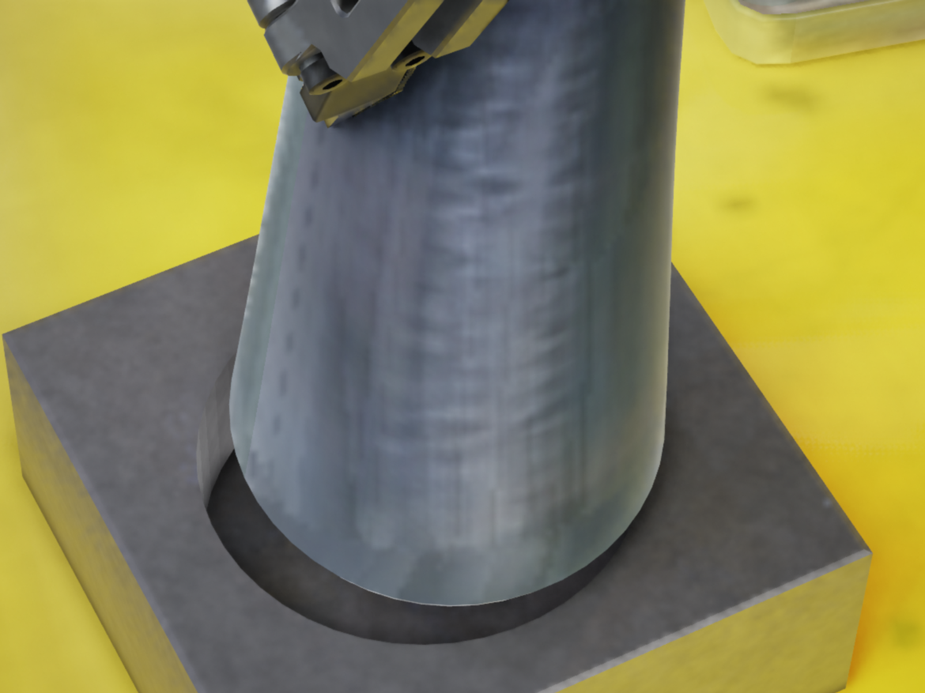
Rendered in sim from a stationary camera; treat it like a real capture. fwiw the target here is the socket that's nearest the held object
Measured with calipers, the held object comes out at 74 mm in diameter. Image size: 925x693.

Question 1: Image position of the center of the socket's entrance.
(420, 451)

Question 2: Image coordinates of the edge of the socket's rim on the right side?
(646, 456)

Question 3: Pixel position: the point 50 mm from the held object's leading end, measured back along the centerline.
(465, 266)

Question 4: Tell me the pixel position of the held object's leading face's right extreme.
(651, 435)

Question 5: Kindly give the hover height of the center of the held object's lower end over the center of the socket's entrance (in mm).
4.9 mm

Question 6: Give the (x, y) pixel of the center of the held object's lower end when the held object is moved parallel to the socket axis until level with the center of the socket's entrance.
(445, 442)

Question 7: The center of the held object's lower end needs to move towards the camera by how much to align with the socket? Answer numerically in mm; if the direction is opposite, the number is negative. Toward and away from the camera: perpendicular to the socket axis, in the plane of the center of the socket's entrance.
2.0

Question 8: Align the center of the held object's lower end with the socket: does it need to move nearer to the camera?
yes

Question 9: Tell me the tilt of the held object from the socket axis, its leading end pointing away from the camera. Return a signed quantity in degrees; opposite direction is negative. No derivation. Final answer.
4

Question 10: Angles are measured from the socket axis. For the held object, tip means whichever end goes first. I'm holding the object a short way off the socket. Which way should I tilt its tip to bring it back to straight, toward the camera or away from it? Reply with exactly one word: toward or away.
toward

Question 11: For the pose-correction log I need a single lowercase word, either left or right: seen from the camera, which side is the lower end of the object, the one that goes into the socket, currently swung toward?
left

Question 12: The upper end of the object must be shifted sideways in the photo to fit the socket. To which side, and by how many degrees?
Left, 3°
